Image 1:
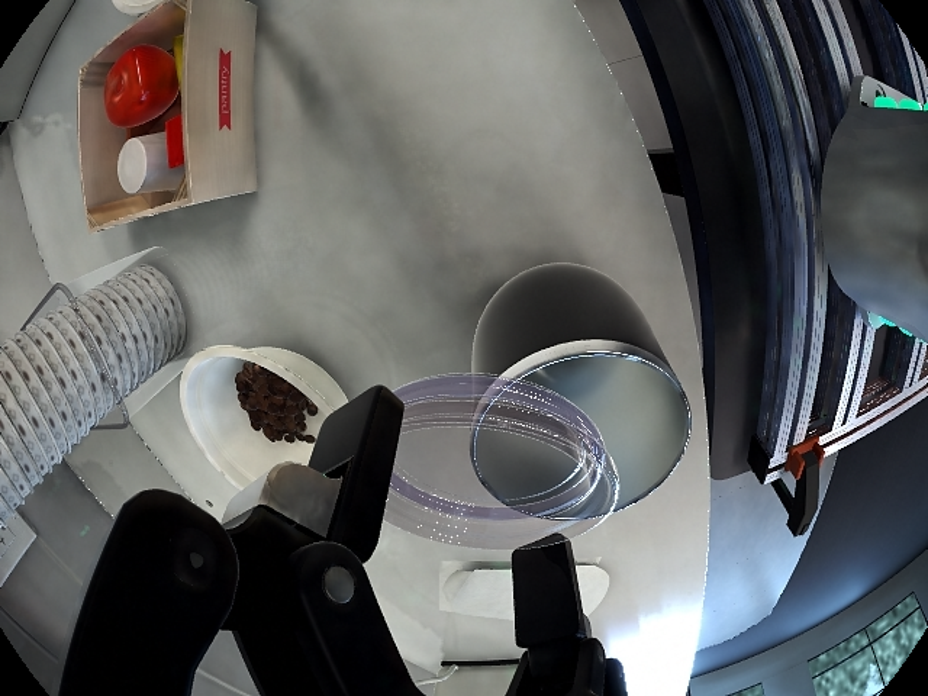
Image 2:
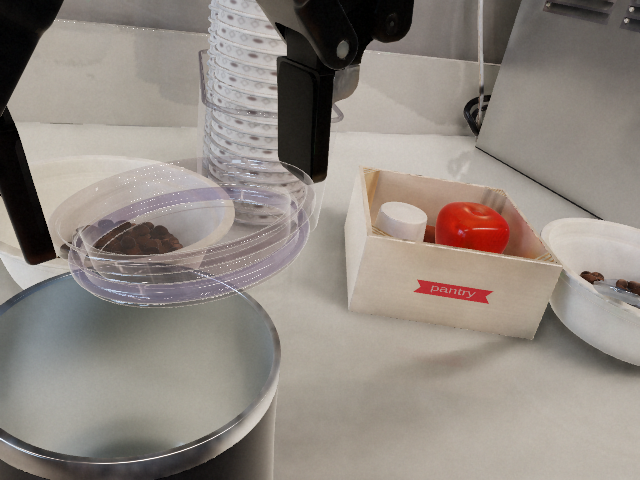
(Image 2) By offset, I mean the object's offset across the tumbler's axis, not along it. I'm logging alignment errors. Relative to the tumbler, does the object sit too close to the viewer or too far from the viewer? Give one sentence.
It sits too far from the viewer.
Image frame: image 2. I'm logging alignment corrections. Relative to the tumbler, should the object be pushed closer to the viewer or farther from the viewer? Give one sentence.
It should be pushed closer to the viewer.
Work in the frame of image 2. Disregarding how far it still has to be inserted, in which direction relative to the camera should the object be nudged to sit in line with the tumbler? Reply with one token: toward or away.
toward
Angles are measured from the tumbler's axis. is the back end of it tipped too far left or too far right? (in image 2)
left
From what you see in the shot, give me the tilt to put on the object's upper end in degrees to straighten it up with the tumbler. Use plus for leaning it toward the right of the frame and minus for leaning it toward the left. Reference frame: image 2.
12.5°
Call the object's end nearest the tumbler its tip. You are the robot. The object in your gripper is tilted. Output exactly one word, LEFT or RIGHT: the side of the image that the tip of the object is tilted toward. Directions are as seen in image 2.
RIGHT
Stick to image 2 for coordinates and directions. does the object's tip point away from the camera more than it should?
no
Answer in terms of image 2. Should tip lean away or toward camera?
away
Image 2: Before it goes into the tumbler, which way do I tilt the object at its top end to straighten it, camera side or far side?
Camera side
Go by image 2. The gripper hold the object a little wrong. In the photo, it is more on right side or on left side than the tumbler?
Right side
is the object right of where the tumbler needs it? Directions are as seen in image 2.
yes
